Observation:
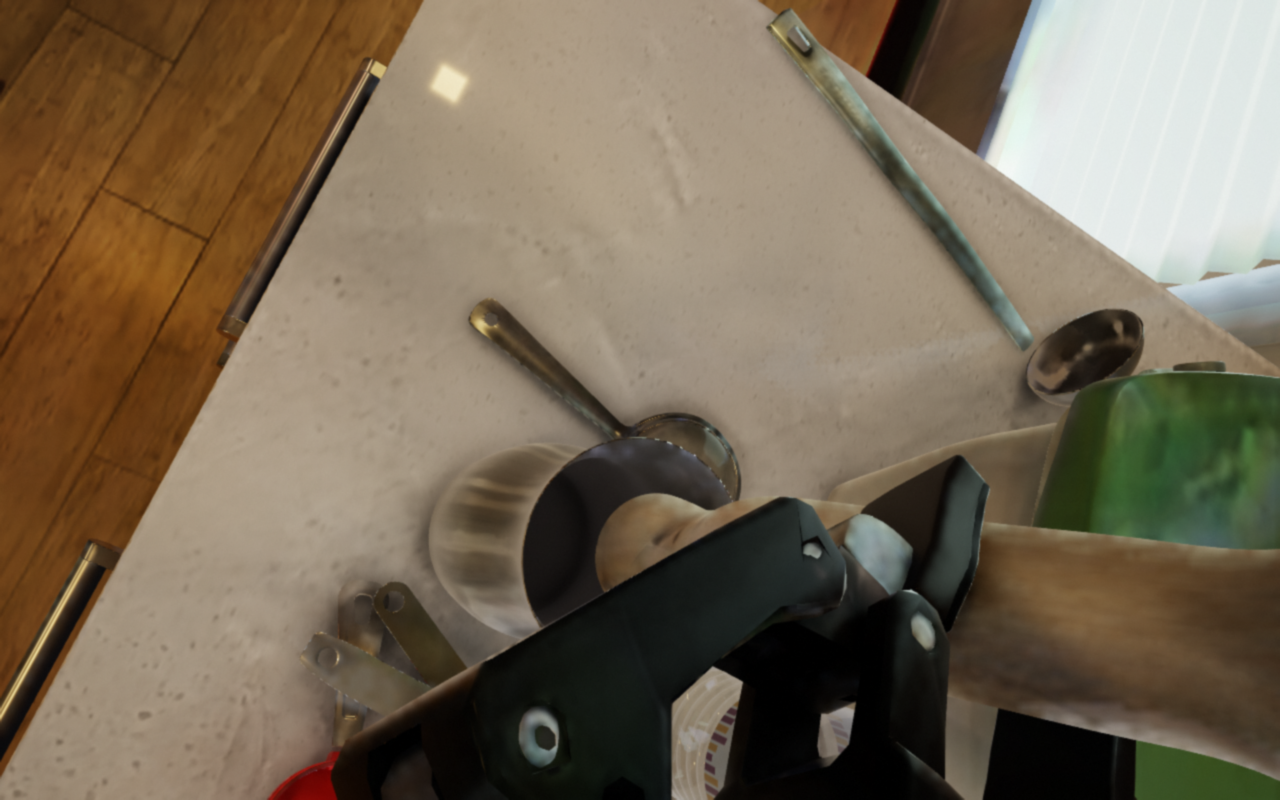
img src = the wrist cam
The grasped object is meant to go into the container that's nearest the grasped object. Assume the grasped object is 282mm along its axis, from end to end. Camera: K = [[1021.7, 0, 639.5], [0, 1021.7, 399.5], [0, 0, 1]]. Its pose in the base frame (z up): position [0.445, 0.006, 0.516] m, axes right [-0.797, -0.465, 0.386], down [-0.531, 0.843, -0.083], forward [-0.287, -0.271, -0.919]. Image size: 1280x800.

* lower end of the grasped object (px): [654, 556]
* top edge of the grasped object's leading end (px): [663, 494]
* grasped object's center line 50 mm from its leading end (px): [707, 566]
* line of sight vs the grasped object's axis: 18.0°
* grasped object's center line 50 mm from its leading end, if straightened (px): [723, 566]
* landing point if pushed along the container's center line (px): [651, 556]
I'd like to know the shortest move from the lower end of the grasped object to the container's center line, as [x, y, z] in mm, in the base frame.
[4.3, 2.3, 0.0]
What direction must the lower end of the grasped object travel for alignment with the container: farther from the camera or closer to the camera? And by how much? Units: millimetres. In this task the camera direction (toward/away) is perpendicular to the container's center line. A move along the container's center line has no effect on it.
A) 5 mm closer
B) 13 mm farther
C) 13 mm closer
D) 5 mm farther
A
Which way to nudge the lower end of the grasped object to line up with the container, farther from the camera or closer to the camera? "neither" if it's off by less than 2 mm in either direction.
closer
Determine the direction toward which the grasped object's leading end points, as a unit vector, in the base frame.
[-0.09, -0.05, -0.99]
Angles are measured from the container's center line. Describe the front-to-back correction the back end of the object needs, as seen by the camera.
Leaning away from the camera
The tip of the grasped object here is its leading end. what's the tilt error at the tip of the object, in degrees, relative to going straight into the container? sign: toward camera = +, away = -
-5.8°
